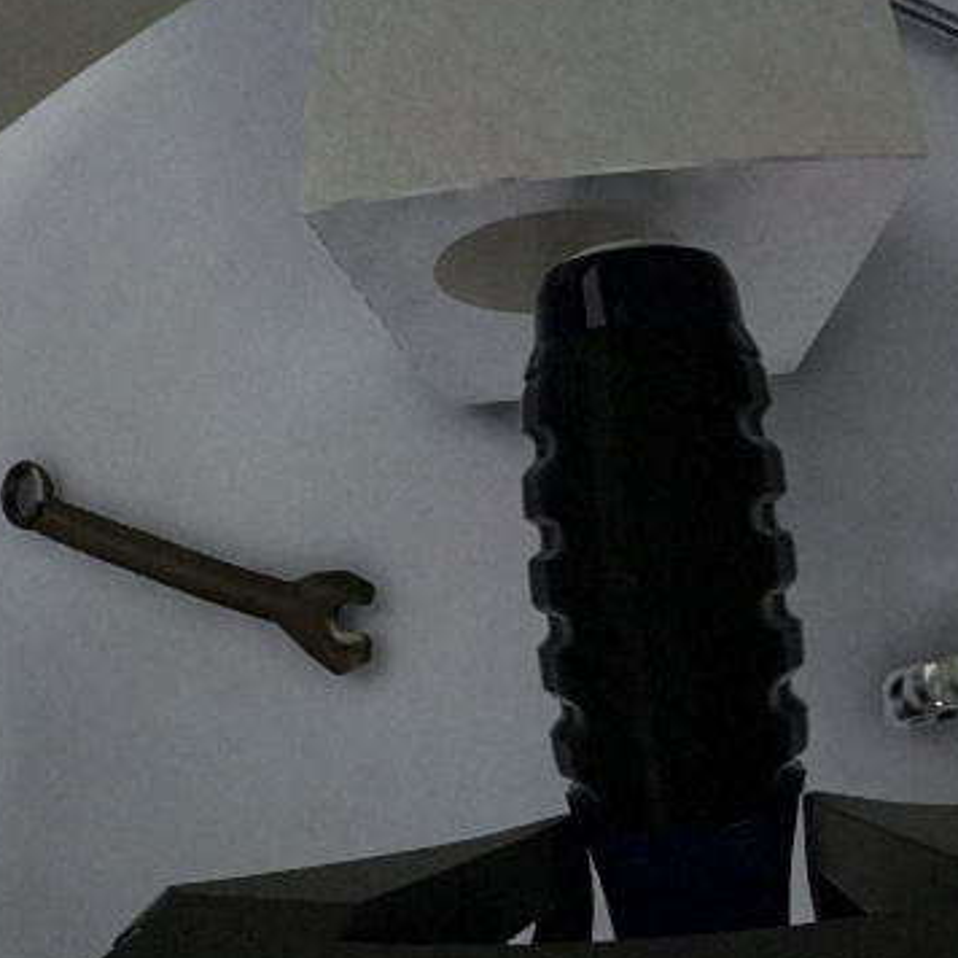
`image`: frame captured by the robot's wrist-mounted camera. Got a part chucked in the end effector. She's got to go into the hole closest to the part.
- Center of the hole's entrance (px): (559, 267)
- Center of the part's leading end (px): (631, 254)
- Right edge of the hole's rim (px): (685, 255)
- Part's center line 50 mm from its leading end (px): (668, 624)
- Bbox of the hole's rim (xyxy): [433, 208, 683, 313]
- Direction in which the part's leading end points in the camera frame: [-0.10, -0.99, 0.02]
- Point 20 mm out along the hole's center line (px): (569, 390)
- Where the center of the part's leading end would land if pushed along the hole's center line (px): (627, 214)
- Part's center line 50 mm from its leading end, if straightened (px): (673, 626)

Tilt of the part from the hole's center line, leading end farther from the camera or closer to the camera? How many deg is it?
Closer, 6.9 degrees

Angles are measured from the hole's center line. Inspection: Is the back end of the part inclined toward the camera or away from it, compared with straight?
The back end is inclined 6.9° away from the camera.

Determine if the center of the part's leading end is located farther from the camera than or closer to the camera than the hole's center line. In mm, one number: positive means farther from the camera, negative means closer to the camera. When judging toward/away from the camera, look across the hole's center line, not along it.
-16

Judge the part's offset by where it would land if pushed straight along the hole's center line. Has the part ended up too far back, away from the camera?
No
